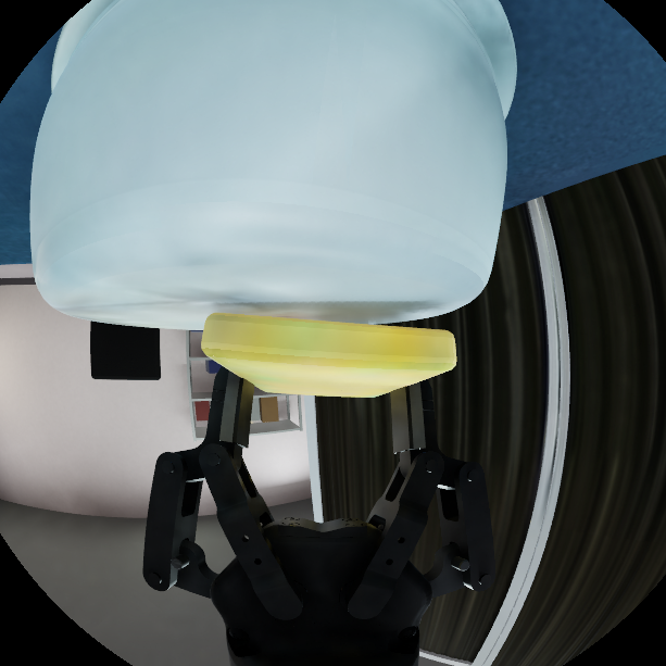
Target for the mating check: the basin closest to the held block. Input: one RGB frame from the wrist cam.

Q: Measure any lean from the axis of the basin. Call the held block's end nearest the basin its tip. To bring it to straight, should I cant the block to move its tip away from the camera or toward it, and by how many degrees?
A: Tip toward the camera, 14.1°

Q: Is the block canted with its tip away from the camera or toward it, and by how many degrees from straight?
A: Tip away from the camera, 14.1°

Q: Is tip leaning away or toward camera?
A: away

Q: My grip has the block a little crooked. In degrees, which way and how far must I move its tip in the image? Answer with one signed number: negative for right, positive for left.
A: 6.2°

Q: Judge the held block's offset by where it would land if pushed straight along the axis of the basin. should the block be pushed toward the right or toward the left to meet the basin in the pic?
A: toward the left
